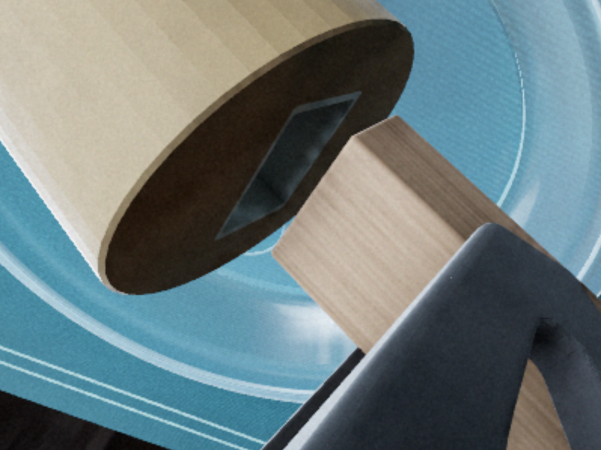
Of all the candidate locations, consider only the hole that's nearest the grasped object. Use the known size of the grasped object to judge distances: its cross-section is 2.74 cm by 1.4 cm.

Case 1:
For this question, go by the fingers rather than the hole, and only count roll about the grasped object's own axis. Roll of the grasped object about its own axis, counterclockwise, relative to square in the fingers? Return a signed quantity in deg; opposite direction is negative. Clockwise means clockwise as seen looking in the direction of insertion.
-1
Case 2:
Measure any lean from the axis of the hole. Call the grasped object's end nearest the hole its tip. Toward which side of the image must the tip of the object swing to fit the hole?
Right
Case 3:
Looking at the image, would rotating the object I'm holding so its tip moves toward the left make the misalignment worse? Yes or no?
Yes
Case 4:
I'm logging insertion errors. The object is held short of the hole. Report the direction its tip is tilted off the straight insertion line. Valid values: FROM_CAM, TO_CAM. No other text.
TO_CAM
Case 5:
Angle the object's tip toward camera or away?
away
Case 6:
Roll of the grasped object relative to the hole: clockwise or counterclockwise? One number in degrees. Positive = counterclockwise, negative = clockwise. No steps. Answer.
1
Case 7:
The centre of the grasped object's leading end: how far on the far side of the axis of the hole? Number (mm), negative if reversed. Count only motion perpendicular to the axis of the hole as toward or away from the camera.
-6.8
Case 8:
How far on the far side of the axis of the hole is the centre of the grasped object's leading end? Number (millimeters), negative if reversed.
-6.8
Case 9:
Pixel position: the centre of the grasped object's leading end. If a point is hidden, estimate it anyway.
(331, 183)
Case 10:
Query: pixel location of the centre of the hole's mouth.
(287, 166)
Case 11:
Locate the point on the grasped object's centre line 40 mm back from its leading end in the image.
(527, 376)
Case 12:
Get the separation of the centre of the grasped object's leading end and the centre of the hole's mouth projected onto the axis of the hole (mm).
9.3 mm
